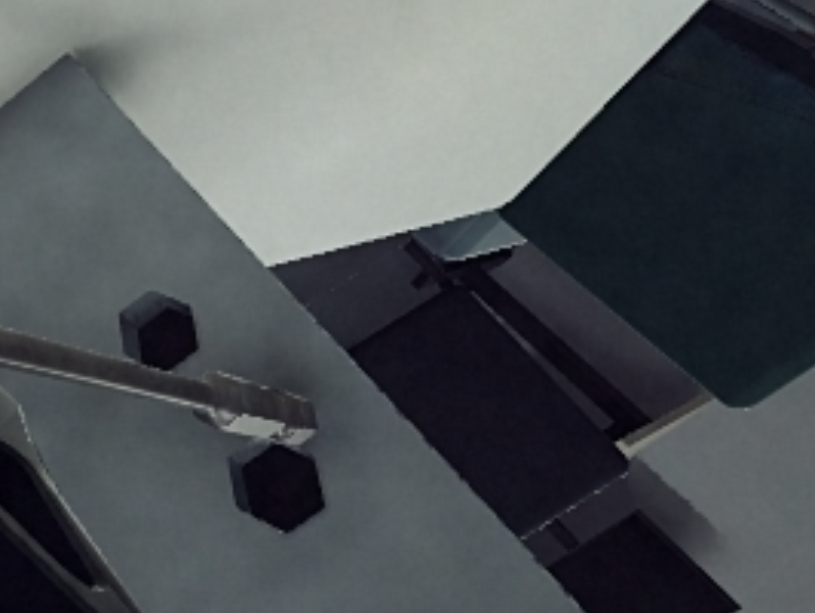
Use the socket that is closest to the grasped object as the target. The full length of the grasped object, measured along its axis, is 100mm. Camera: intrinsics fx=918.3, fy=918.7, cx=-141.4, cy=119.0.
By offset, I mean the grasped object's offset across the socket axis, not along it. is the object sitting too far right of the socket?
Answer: yes

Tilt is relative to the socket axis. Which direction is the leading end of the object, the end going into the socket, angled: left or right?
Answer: right

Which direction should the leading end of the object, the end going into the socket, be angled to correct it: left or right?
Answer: left

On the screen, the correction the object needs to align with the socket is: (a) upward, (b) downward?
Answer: (b) downward

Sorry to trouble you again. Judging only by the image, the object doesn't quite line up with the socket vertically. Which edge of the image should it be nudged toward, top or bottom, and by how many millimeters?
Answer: Bottom, 8 mm

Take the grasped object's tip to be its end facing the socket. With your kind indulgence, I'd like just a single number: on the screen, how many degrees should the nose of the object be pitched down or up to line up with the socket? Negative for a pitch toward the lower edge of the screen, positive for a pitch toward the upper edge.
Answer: -2°

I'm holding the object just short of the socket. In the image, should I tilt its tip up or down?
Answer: Down

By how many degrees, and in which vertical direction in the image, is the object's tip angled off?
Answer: 2° up
